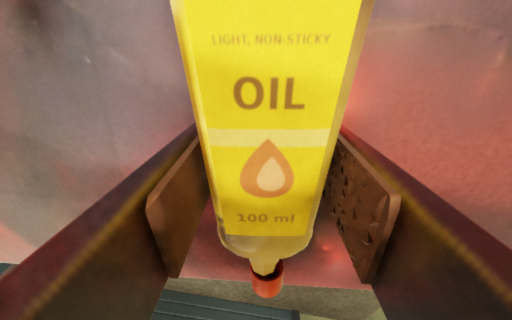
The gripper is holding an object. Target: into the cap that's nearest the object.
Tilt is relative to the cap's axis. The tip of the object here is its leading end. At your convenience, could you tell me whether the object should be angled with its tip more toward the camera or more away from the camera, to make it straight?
Toward
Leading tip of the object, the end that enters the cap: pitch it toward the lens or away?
Toward the lens
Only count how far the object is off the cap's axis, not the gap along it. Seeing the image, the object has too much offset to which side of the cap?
The left
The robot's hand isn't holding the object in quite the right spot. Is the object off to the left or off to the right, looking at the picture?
It's off to the left.
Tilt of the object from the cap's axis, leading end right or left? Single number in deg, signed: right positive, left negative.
-1
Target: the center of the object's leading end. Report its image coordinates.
[263, 261]
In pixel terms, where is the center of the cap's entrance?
[266, 264]
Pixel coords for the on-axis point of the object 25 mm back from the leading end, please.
[264, 239]
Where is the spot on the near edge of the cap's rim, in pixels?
[266, 279]
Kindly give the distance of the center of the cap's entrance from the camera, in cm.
14.4 cm
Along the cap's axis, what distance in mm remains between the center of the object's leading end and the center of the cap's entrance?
2.7 mm
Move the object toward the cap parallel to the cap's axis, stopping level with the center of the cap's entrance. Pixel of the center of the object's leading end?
[263, 264]
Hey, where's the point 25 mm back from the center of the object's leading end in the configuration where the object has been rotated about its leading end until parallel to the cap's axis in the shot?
[263, 234]
